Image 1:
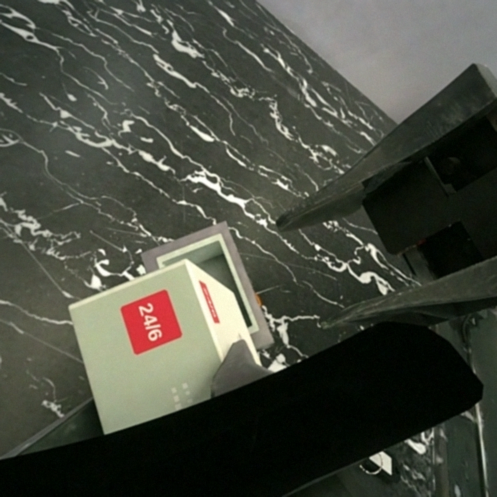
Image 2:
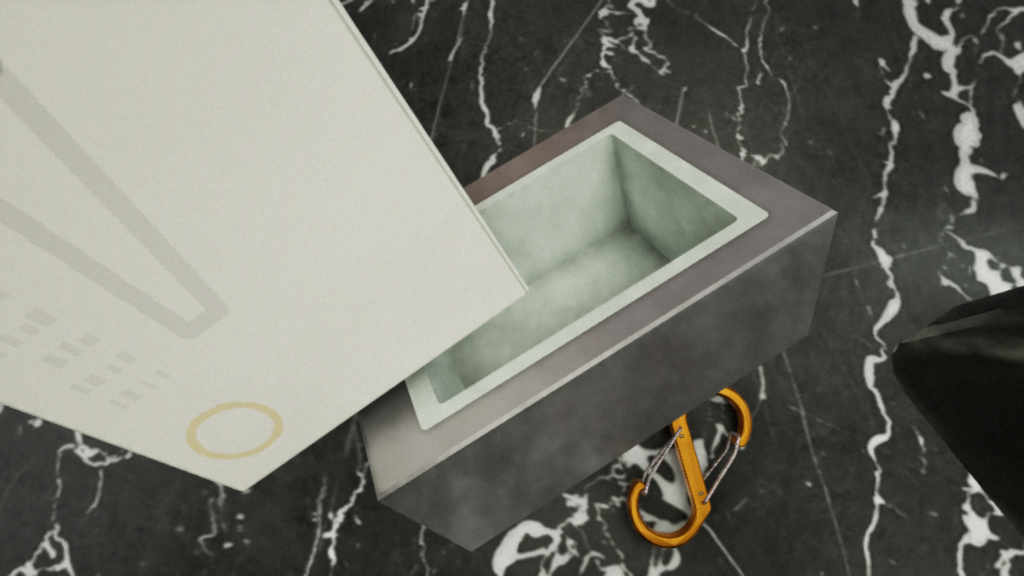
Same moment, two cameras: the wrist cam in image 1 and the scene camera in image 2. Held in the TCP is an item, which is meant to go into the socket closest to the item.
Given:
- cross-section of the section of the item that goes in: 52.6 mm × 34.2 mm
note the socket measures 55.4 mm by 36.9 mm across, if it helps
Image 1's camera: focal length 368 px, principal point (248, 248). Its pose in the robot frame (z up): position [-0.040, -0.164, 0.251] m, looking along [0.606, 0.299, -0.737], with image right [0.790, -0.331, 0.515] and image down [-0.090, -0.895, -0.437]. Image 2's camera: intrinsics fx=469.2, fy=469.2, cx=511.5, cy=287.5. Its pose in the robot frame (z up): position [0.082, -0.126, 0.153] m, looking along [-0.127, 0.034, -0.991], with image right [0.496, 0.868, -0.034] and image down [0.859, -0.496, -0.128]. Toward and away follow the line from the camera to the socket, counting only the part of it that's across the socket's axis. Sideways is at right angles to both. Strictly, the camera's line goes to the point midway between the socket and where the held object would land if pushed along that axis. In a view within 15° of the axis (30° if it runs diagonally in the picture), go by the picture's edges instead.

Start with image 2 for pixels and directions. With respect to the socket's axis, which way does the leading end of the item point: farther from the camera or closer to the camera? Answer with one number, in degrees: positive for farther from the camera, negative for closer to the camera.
-3.2
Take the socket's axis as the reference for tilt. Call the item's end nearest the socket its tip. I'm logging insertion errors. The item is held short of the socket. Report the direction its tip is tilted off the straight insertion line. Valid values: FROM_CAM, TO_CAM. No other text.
TO_CAM
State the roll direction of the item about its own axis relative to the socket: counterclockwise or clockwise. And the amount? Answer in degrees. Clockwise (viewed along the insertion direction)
0.2 deg clockwise
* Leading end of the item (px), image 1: (221, 348)
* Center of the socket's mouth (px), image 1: (205, 292)
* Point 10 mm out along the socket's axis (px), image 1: (202, 289)
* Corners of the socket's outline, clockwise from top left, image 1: (161, 262), (219, 239), (252, 325), (191, 350)
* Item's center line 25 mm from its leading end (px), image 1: (214, 351)
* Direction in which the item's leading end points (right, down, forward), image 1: [0.07, 0.20, 0.98]
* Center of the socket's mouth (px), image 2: (539, 246)
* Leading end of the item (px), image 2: (368, 322)
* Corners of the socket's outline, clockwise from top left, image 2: (384, 267), (610, 133), (740, 219), (439, 405)
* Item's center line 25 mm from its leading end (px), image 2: (254, 224)
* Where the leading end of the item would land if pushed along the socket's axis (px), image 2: (380, 334)
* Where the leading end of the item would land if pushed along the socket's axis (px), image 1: (222, 348)
